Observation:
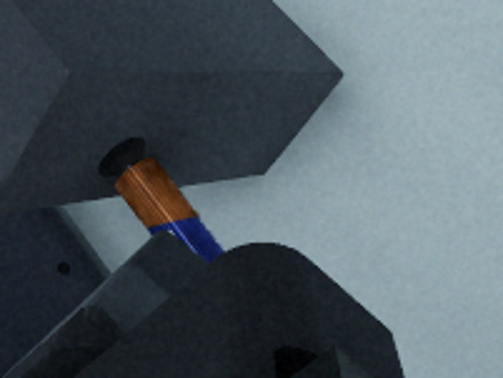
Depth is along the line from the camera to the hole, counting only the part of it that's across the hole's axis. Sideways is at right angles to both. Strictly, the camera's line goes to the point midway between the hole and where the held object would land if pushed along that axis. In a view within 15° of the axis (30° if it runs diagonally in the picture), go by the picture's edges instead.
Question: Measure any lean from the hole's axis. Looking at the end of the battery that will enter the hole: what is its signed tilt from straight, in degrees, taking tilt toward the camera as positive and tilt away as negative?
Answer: 10.4°

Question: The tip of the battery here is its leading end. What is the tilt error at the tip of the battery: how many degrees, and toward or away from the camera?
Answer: 10.4° toward the camera

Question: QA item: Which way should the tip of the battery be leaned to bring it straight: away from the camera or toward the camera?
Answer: The tip should be leaned 10.4° away from the camera.

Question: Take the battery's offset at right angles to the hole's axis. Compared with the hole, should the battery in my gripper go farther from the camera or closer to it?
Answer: It should go closer to the camera.
